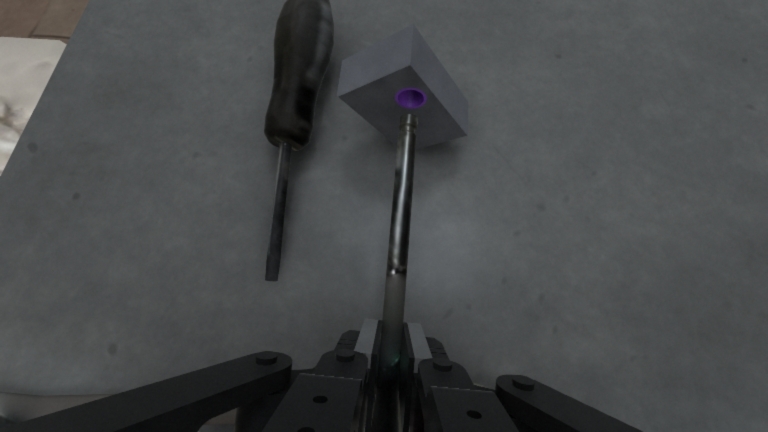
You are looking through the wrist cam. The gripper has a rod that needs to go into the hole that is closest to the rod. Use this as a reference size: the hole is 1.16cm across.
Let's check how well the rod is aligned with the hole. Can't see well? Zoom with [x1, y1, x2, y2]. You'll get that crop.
[350, 60, 460, 170]
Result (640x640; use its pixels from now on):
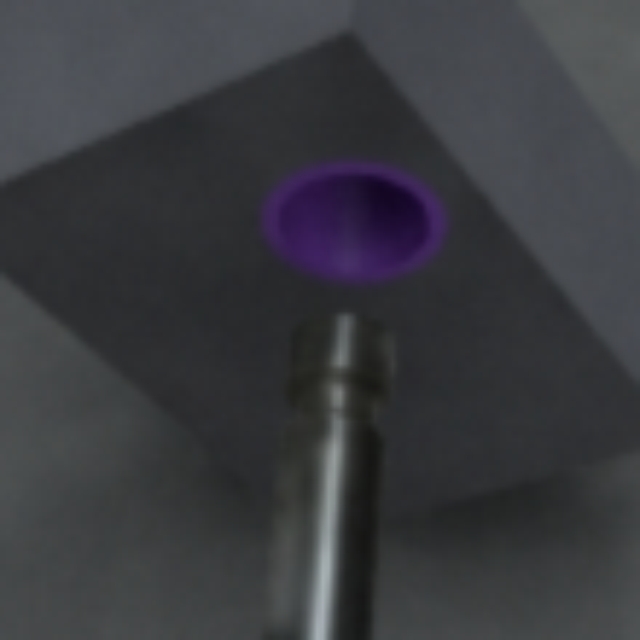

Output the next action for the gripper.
Swing the rod's back end 3.7° to the near side, pivoting on its leading end. Then slide it straight in.

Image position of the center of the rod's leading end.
(341, 338)

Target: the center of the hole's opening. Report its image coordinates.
(353, 224)

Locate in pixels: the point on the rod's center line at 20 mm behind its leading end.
(322, 580)

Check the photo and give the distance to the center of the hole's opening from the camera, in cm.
16.3 cm

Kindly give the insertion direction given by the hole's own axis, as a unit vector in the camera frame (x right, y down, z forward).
[0.09, -0.94, 0.33]

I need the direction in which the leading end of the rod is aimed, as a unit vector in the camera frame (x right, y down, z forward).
[0.09, -0.96, 0.26]

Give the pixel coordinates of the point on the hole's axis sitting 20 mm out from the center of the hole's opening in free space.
(336, 449)

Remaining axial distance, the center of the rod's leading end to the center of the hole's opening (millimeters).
10.0 mm

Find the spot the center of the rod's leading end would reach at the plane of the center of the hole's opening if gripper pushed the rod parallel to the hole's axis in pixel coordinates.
(350, 228)

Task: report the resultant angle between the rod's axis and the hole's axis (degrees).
3.7°
